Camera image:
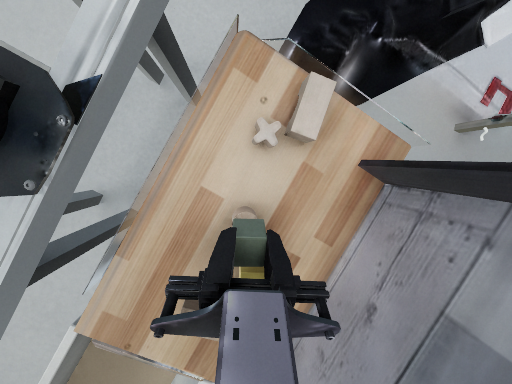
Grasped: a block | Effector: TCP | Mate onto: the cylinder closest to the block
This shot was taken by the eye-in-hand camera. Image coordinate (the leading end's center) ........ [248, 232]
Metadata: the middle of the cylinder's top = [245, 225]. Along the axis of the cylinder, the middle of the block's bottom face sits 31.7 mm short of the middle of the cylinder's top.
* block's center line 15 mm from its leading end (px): [248, 242]
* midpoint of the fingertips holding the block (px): [248, 240]
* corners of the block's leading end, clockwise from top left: [233, 217], [264, 218], [261, 245], [232, 244]
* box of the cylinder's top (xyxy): [231, 211, 259, 238]
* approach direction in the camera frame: [-0.10, -0.13, 0.99]
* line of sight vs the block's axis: 35°
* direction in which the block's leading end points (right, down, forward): [-0.05, -0.40, 0.92]
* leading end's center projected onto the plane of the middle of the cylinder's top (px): [246, 222]
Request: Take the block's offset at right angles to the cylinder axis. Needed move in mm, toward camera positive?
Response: -3.1 mm
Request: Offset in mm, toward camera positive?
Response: 3.1 mm
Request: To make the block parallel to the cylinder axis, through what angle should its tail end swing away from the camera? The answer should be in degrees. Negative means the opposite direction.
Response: -15
